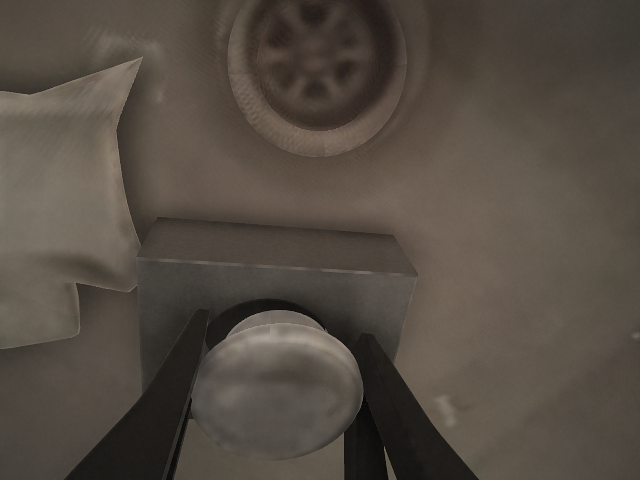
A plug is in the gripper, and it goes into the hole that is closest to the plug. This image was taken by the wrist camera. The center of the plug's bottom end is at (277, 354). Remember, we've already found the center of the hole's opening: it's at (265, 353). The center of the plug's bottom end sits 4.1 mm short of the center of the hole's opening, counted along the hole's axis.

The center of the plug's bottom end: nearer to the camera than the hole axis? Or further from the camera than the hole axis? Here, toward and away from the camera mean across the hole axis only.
Nearer
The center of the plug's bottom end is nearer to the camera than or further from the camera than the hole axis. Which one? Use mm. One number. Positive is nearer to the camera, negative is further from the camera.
3
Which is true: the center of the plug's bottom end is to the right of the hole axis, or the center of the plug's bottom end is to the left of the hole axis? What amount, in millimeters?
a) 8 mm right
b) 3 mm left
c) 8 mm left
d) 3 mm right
d
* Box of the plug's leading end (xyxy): [220, 309, 331, 395]
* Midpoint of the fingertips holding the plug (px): (283, 334)
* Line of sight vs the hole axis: 40.4 degrees
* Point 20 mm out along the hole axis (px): (266, 408)
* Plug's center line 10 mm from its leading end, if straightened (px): (278, 380)
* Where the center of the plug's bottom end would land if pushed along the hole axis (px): (276, 345)
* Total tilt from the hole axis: 1.1 degrees
